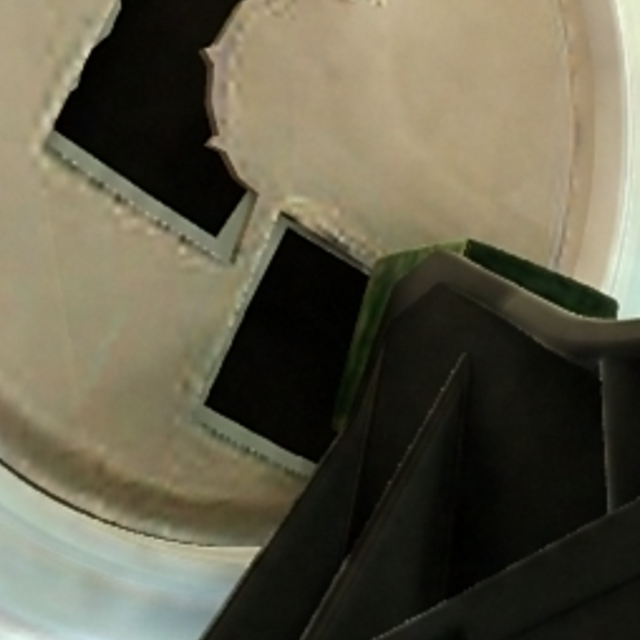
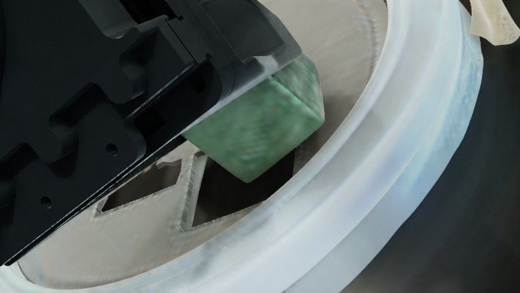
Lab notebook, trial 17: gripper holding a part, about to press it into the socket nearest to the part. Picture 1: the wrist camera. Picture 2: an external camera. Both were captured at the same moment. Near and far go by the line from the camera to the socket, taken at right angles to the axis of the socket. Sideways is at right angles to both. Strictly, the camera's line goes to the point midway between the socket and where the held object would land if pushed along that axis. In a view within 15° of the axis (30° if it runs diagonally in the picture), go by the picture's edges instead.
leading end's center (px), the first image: (427, 366)
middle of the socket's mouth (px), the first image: (326, 361)
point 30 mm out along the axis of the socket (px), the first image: (459, 373)
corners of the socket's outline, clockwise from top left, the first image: (281, 208), (438, 310), (369, 504), (189, 422)
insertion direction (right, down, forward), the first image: [-0.70, 0.03, 0.71]
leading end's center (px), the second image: (284, 124)
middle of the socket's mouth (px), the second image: (240, 170)
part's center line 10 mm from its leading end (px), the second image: (258, 103)
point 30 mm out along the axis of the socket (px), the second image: (180, 95)
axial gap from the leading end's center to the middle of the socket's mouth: 4.1 mm
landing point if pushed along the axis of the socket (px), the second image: (291, 134)
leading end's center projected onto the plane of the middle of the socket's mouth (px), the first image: (410, 364)
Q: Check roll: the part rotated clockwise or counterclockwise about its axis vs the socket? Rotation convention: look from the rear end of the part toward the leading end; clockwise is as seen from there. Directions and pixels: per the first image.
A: counterclockwise
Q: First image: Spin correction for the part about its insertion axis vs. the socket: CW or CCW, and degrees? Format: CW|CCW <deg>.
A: CW 7
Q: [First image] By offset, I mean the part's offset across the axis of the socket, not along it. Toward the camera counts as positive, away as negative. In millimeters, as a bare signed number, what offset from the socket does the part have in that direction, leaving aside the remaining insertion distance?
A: -17.7
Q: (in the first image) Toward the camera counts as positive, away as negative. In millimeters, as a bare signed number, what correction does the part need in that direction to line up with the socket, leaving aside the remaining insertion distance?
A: 17.7
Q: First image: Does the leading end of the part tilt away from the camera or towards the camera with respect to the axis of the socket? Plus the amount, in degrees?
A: 13 degrees away
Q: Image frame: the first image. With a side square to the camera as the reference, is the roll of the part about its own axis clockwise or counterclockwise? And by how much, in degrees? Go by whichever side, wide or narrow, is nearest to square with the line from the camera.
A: 17 degrees clockwise
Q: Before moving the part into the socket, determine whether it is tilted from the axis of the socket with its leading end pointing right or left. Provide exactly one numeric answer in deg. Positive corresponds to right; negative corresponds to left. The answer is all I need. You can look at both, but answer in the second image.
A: 13
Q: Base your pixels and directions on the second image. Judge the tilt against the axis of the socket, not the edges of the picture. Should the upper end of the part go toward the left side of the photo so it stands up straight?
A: No
